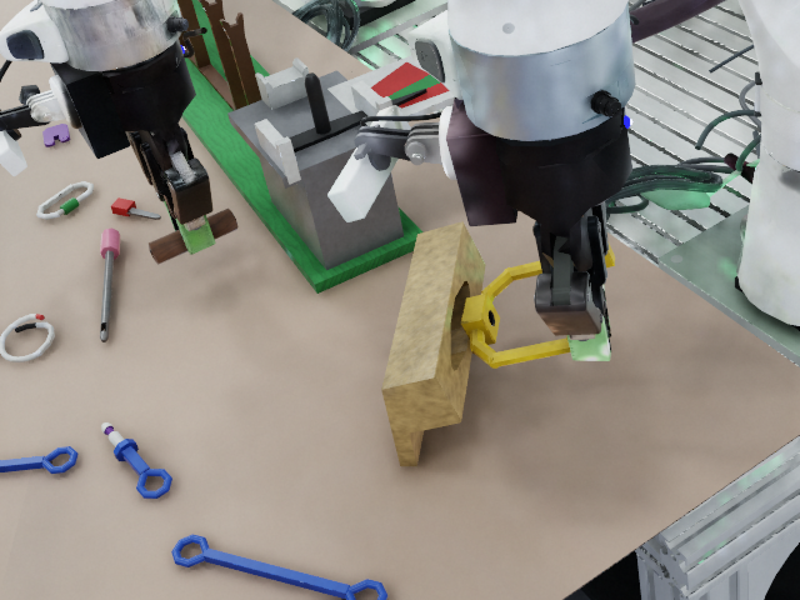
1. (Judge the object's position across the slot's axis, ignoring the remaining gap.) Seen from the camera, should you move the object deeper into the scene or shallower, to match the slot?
Shallower
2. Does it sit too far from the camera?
Yes.
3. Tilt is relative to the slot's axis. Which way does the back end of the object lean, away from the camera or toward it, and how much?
Toward the camera, 2 degrees.
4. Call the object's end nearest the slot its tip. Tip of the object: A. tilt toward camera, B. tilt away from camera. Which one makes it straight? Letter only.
A
